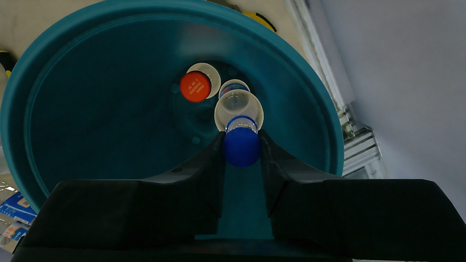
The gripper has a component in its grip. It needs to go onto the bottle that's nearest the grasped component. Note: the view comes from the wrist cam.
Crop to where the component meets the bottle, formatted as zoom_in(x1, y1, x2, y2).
zoom_in(190, 80, 290, 180)
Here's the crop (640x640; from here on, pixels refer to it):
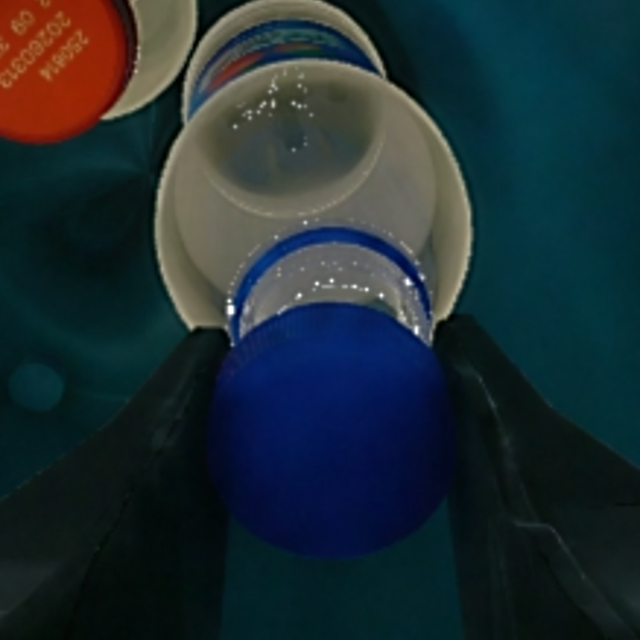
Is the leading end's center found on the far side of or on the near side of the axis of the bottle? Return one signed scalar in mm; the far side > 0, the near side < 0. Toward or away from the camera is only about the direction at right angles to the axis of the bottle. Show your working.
Leading end at (330, 411), bottle at (338, 360)
Gap along the axis ≈ 14.7 mm
Pushed straight on, it lands at (322, 364)
Its miss has a component of 1.2 px to the far side
Scale that way ≈ 6.4 px/mm
Offset = 1.2 / 6.4 = 0.2 mm
=> 0.2
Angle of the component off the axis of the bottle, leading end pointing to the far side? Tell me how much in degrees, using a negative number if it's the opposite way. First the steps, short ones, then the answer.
If it were straight, the component would be seen about 27° from end-on
It's seen about 26° from end-on
Its back end leans 27 - 26 = 1° to the near side, so its leading end points to the far side
=> 1
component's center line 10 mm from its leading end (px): (331, 448)
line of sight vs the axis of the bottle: 25°
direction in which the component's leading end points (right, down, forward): [0.04, -0.37, 0.93]
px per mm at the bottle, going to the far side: 6.4
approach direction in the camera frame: [-0.03, -0.38, 0.92]
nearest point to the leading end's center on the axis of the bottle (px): (348, 406)
